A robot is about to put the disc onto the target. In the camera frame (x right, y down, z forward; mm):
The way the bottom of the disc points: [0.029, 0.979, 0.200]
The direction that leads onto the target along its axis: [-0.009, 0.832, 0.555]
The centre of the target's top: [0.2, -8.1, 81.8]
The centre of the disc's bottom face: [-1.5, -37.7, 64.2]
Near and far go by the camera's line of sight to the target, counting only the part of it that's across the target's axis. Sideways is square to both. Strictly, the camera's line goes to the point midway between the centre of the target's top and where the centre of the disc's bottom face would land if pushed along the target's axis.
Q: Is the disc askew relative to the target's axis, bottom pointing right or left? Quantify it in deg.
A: right, 2°
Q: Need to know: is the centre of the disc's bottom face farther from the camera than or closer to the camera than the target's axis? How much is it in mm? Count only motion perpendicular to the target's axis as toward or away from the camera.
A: farther, 2 mm
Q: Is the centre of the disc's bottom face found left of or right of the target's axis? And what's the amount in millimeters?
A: left, 2 mm
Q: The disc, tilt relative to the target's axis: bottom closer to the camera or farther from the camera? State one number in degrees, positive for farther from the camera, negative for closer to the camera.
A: -22
